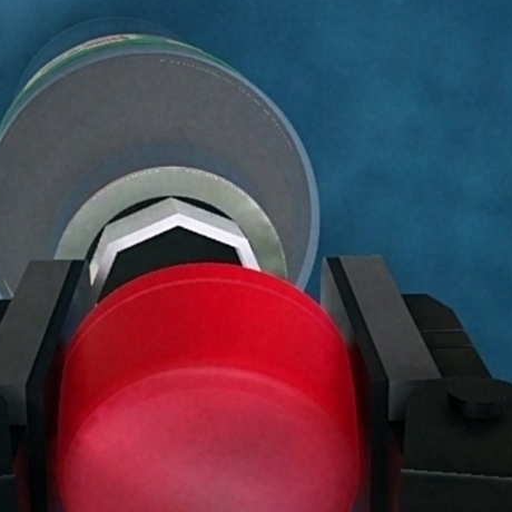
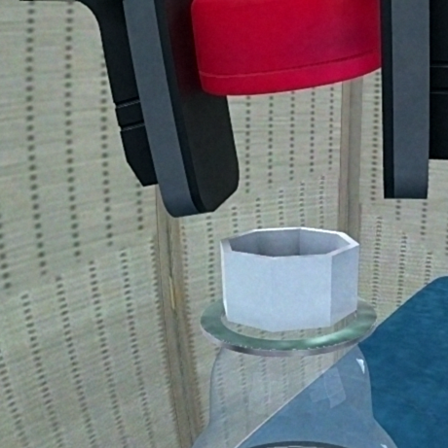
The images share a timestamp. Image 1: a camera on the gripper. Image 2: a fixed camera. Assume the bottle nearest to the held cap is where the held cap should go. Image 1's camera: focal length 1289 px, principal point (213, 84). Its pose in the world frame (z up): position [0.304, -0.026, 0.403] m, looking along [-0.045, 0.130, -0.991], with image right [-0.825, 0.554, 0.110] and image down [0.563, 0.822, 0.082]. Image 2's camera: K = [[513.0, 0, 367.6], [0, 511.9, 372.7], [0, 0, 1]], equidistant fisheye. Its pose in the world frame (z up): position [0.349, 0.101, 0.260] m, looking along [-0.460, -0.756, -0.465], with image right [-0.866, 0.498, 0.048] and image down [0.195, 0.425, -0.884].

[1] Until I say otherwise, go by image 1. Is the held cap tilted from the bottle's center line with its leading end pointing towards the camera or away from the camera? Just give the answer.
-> Towards
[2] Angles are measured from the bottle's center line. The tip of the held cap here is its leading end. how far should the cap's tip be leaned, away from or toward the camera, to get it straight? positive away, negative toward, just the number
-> +18°
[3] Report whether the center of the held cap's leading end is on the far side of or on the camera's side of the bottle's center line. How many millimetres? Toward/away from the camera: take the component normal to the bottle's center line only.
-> Far side, 0.3 mm
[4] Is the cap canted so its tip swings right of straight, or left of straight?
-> Right
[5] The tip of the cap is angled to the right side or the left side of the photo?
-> It is angled to the right side.
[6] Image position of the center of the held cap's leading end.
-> (207, 384)
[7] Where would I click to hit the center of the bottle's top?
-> (178, 309)
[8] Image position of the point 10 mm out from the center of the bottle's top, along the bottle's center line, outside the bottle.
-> (185, 330)
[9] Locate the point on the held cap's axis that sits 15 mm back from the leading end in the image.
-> (208, 482)
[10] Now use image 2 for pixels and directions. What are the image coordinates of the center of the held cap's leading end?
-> (293, 68)
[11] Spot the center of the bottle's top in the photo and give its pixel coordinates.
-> (288, 241)
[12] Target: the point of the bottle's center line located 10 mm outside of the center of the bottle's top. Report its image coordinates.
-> (288, 185)
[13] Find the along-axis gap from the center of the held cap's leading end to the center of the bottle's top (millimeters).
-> 30.5 mm
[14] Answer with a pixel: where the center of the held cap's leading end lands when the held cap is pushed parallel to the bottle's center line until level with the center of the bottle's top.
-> (290, 241)
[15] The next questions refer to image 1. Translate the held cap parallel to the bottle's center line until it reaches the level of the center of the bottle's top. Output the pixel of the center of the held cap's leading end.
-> (182, 310)
